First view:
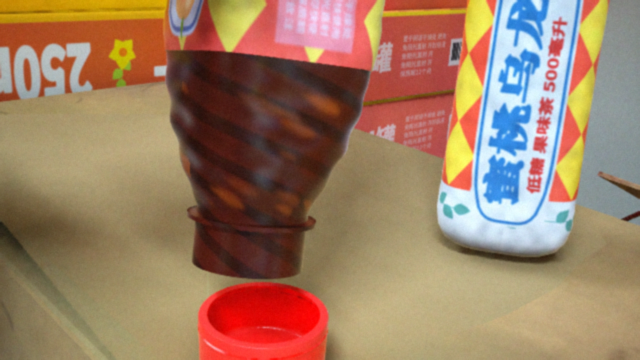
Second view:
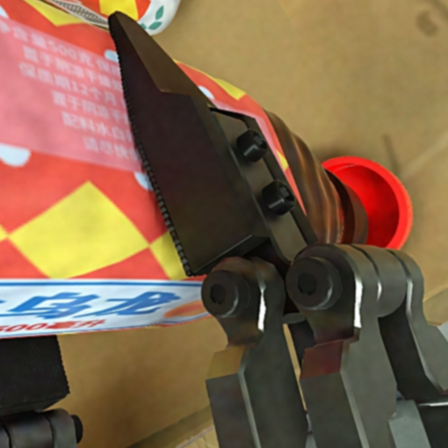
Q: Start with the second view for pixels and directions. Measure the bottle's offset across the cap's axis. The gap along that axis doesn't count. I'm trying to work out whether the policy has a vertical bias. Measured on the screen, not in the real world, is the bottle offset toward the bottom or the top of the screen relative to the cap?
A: Bottom
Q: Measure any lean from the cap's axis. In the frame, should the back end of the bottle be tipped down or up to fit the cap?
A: down
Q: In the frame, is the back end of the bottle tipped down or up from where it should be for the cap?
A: up
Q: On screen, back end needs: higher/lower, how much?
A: Lower, 4°
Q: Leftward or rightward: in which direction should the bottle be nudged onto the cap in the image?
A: Rightward
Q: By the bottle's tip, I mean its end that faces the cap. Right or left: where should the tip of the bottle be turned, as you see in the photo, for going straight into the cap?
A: left
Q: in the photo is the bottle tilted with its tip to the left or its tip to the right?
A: right
